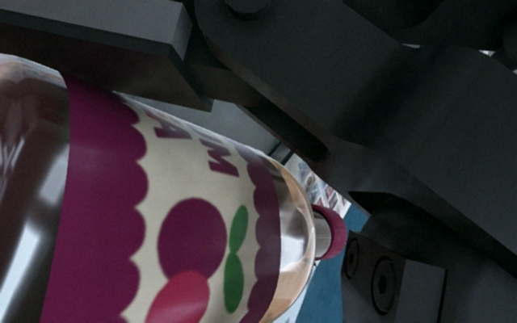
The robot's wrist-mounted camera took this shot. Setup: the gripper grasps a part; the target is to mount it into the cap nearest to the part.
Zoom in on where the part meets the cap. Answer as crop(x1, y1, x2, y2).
crop(180, 103, 400, 323)
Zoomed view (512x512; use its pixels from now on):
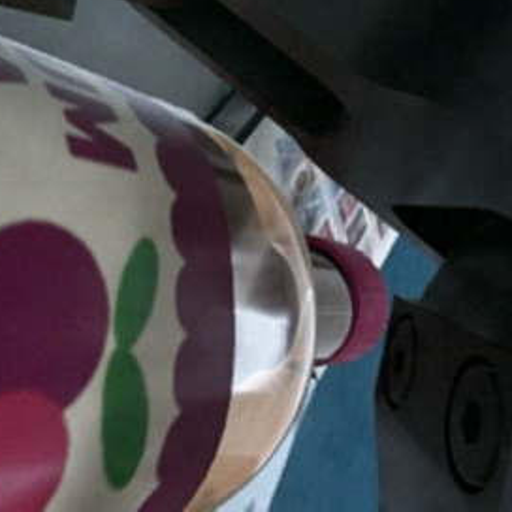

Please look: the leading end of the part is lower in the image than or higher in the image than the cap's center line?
lower
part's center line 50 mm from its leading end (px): (166, 307)
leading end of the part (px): (298, 306)
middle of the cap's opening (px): (298, 298)

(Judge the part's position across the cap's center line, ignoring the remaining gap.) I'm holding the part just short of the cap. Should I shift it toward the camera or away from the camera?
I should shift it away from the camera.

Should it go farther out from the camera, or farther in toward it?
Farther out from the camera, 2.3 mm.

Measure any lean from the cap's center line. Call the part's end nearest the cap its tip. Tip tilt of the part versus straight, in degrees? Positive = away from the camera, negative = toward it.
+2°

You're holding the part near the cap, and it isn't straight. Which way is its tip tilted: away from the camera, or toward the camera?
away

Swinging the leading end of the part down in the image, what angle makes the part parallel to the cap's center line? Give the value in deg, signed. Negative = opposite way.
0
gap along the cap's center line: 4.1 mm
